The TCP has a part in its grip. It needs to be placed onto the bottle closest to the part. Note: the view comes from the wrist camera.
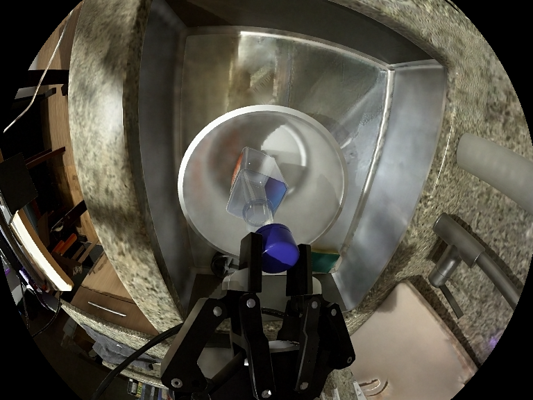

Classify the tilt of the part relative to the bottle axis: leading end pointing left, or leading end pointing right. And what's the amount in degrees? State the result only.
left, 6°
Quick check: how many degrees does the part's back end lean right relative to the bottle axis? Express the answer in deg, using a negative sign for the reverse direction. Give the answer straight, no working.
+6
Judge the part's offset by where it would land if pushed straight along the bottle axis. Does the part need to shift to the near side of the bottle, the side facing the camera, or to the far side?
far
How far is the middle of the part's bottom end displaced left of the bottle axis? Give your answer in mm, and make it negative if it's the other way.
-8.3
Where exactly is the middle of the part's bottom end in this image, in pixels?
(271, 240)
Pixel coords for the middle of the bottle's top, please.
(259, 225)
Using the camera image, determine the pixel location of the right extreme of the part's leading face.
(291, 235)
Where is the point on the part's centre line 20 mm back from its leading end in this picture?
(278, 259)
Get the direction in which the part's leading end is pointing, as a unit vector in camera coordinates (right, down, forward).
[-0.20, -0.49, 0.85]
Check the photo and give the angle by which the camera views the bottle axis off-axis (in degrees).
36°
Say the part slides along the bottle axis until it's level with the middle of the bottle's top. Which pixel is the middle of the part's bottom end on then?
(268, 218)
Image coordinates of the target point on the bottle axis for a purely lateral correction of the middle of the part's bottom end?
(261, 247)
